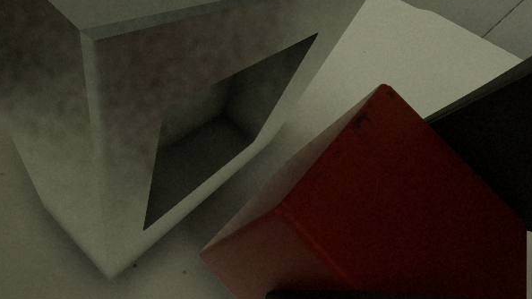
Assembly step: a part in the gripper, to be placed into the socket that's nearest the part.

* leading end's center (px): [286, 171]
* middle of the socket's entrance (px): [230, 133]
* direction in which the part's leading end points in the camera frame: [-0.68, -0.73, 0.05]
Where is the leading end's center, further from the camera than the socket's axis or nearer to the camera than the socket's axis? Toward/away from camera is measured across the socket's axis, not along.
further
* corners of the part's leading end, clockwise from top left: [290, 157], [386, 79], [277, 208], [195, 255]
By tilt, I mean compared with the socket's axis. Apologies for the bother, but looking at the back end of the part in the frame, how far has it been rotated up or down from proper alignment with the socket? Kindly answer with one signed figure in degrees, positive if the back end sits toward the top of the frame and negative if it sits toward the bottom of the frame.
-4.5°
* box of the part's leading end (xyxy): [195, 79, 386, 255]
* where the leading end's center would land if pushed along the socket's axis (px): [238, 127]
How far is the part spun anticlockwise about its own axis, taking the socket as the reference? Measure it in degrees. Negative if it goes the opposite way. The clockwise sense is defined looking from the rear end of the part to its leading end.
+3.8
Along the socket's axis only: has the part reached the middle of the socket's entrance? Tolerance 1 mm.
no
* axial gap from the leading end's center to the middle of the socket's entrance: 18.0 mm
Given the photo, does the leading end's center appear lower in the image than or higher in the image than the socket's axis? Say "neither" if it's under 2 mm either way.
higher
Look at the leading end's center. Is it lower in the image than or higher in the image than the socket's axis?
higher
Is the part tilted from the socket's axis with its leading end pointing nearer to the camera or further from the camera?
nearer
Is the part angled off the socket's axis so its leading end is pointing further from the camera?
no
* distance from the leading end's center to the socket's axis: 4.0 mm
